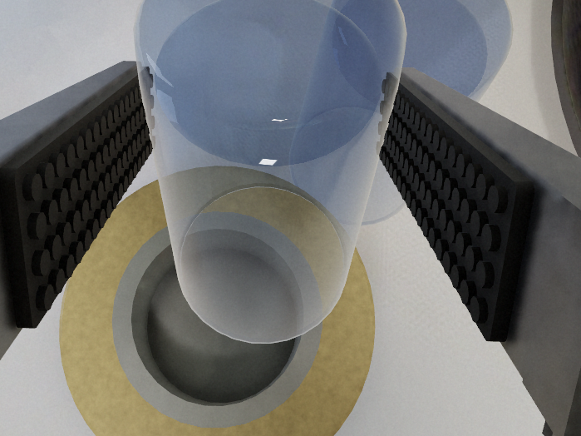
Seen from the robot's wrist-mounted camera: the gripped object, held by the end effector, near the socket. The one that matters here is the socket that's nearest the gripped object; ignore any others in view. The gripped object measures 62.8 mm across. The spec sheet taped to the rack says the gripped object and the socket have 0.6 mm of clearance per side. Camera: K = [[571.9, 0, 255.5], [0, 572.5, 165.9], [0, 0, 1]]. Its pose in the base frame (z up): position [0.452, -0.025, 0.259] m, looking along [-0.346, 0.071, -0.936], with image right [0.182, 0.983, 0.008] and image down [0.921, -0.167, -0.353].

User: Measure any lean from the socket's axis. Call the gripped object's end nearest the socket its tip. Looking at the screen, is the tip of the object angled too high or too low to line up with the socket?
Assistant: Too low
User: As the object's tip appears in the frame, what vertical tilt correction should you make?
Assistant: Tip tilted up
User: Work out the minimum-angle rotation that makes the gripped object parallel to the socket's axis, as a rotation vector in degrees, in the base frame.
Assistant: [2, 11, 0]
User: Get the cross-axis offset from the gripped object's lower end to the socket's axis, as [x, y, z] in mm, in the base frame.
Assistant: [15.2, -19.6, 0.0]
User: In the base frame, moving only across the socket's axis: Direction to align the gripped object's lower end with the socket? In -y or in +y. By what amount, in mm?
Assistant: 19.6 mm -y
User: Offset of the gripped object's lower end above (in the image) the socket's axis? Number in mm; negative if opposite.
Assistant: 18.5
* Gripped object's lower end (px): [262, 259]
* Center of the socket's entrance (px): [217, 312]
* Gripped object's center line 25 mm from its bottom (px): [263, 230]
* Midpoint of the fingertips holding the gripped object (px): [266, 110]
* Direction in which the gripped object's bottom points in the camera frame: [0.00, 0.52, 0.85]
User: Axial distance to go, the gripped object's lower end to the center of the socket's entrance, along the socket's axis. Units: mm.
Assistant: Unclear when looking along the axis: roughly 0 to 17 mm. A side view would settle it.
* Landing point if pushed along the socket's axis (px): [261, 263]
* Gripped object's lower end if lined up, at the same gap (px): [216, 310]
